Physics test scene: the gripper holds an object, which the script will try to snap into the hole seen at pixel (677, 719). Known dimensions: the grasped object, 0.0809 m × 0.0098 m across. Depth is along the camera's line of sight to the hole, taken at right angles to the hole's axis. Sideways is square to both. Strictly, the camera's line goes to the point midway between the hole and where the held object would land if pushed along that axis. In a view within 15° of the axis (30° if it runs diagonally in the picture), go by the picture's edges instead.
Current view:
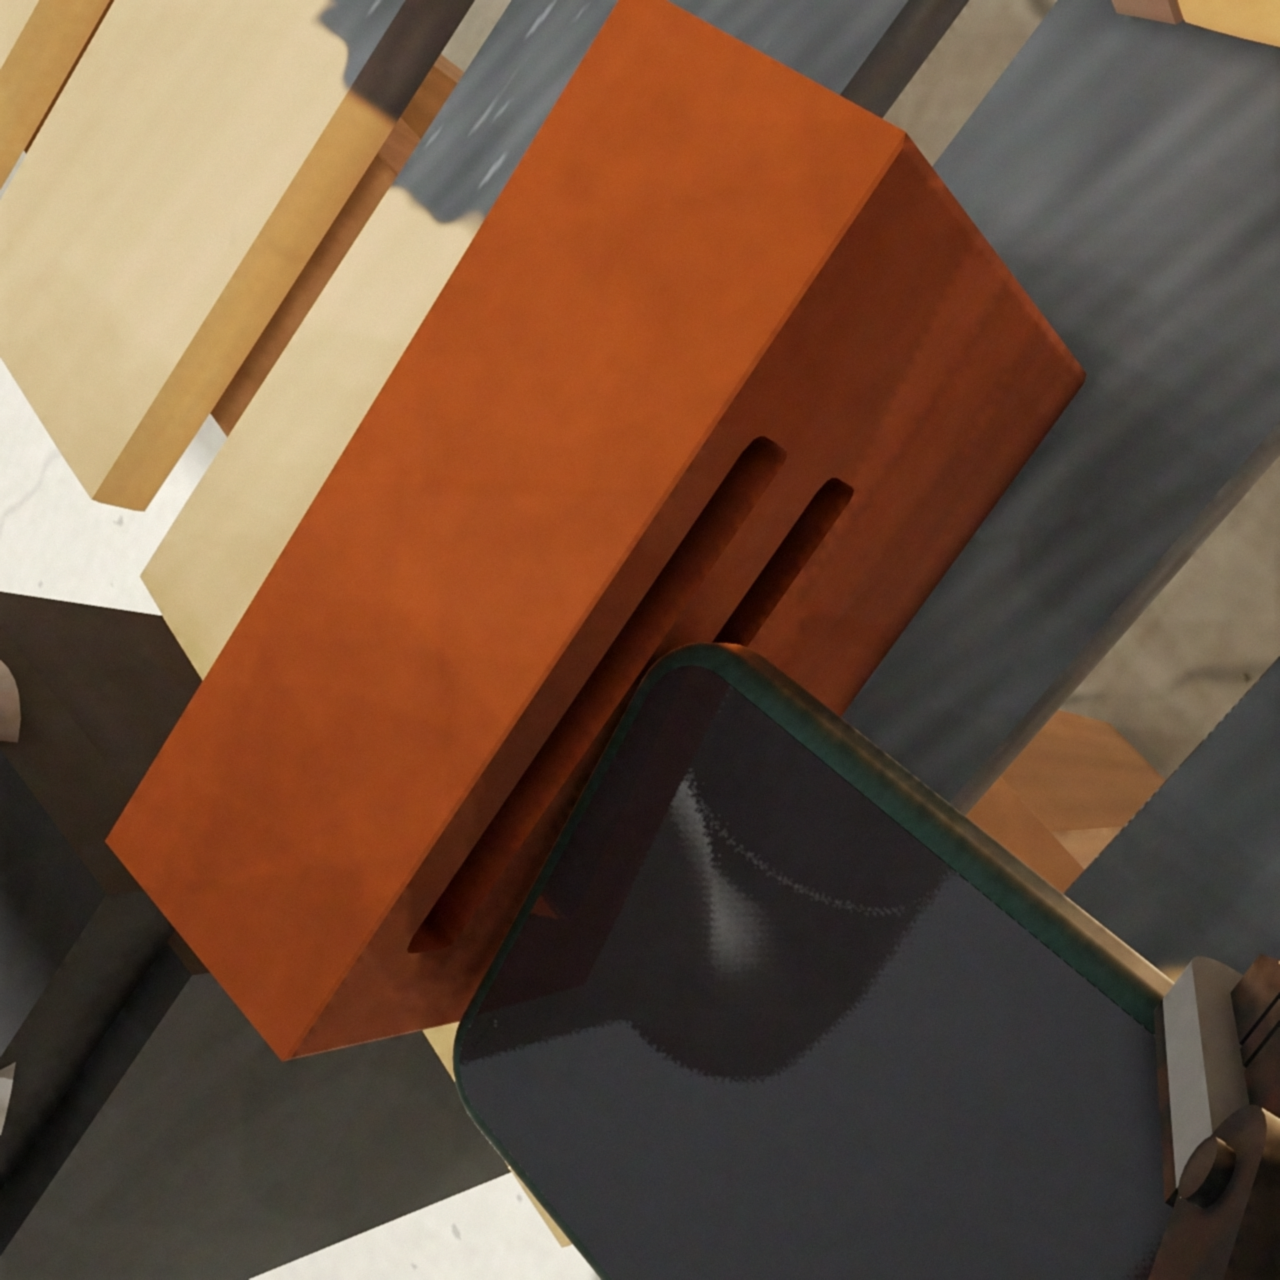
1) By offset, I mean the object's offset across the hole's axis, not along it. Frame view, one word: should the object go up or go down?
up

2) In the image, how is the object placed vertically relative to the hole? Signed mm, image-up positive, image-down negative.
-24.8 mm

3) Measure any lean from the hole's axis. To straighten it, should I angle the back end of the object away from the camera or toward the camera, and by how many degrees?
Away from the camera, 5.7 degrees

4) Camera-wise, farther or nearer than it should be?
Nearer

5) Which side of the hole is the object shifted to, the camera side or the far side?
The camera side, 2.2 mm.

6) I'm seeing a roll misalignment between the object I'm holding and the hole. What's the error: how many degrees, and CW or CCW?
9.1° CCW
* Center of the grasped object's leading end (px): x=564, y=851
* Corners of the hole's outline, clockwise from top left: x=829, y=473, x=857, y=489, x=544, y=934, x=504, y=940
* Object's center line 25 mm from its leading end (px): x=681, y=970
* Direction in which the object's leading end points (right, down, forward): [-0.65, -0.55, 0.53]
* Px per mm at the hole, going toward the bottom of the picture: 6.9
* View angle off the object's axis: 61.6°
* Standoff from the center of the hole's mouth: 1.8 mm
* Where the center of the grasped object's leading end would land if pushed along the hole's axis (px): x=556, y=843
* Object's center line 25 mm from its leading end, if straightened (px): x=688, y=973
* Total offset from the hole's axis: 24.9 mm
